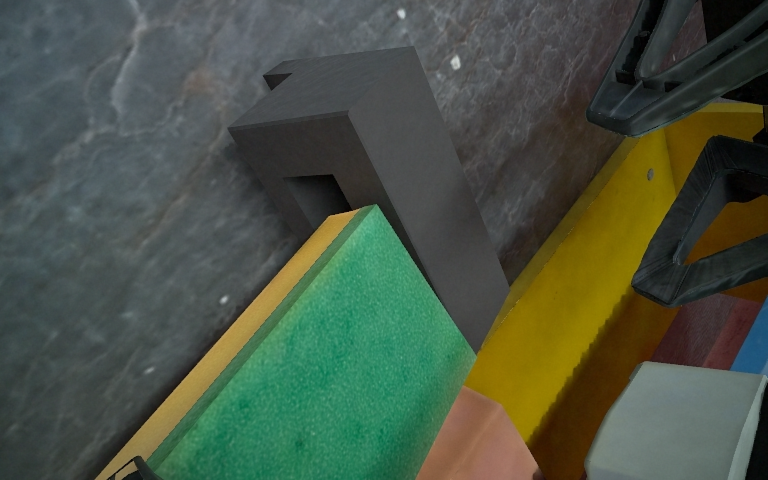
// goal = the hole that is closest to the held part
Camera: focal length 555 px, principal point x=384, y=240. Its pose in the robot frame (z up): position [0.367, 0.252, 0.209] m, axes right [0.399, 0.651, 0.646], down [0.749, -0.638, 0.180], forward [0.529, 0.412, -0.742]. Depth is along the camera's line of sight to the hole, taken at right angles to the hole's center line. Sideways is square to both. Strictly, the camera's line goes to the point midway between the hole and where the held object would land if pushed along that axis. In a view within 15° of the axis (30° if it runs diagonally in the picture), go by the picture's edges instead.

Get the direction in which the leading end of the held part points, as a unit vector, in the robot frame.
[0.02, 0.97, -0.24]

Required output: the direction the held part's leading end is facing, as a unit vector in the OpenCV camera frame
[0.49, -0.65, 0.59]

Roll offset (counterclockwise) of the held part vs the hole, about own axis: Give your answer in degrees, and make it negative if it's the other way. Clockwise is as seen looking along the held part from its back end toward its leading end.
+10

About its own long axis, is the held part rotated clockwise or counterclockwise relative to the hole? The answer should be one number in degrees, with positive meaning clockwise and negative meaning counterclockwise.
-10

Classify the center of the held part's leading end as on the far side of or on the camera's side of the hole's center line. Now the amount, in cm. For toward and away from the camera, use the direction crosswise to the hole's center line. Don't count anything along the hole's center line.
0.98 cm to the camera's side

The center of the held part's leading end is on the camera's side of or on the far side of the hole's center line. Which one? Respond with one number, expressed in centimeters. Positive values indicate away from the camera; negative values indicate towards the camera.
-0.98

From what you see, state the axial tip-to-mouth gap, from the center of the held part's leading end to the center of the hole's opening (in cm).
0.34

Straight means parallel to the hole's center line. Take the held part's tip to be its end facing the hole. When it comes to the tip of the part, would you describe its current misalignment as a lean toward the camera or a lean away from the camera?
Away

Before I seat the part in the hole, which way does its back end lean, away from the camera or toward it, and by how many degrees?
Toward the camera, by 2 degrees.

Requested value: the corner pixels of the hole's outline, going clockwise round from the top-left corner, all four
x=281, y=176, x=332, y=174, x=416, y=326, x=368, y=318

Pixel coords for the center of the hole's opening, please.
x=353, y=255

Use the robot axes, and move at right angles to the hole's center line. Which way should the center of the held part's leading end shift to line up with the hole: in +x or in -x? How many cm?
0.97 cm -x

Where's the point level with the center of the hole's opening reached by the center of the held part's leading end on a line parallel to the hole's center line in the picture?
x=411, y=280

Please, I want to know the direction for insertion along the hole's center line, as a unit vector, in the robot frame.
[0.00, 0.98, -0.21]

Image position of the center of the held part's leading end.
x=406, y=287
